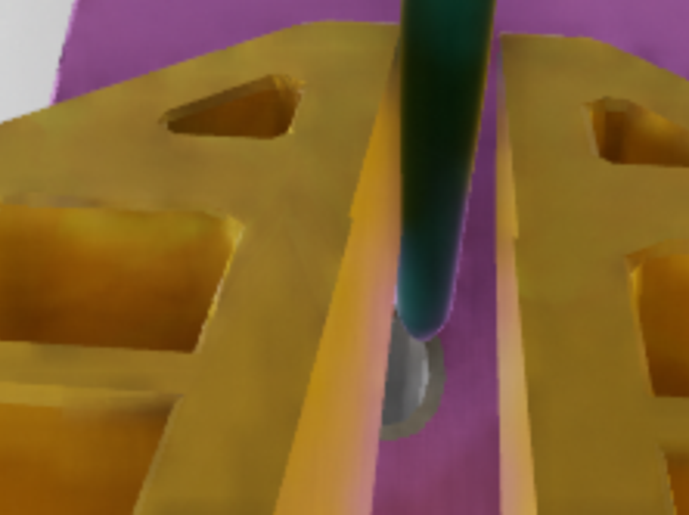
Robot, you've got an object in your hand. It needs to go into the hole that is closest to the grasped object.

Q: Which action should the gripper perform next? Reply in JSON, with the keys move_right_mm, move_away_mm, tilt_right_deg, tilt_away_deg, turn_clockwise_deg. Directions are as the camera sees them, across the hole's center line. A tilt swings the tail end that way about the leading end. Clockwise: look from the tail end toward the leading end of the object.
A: {"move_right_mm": -3.7, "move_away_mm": 2.1, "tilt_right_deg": 1, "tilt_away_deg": 2, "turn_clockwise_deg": 0}
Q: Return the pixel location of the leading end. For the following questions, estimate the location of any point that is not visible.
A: (421,329)
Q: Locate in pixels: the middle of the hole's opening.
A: (353,365)
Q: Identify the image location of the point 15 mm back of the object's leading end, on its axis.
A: (434,175)
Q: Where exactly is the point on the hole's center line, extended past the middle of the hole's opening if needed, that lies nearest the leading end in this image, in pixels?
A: (359,289)
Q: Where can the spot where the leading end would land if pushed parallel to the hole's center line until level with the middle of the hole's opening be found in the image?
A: (413,405)
